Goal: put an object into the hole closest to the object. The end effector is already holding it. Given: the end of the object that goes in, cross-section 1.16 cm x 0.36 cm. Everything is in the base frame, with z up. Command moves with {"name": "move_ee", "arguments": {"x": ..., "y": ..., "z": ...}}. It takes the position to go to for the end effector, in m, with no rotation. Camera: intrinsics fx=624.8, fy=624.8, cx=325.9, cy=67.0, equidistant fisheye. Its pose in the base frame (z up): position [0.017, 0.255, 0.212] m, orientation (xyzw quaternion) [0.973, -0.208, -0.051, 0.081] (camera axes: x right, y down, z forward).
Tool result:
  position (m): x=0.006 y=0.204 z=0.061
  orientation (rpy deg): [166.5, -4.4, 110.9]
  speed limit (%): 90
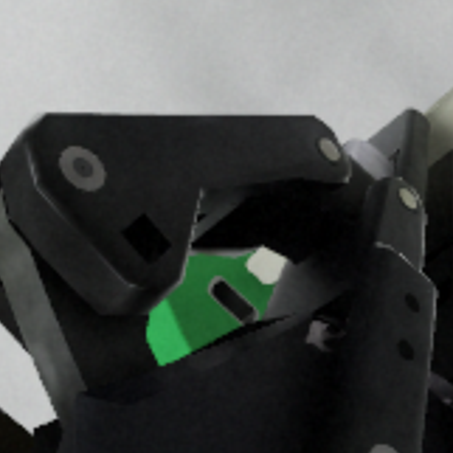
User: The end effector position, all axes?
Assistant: x=0.006 y=0.204 z=0.061
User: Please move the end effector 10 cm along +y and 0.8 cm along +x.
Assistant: {"name": "move_ee", "arguments": {"x": 0.014, "y": 0.304, "z": 0.061}}
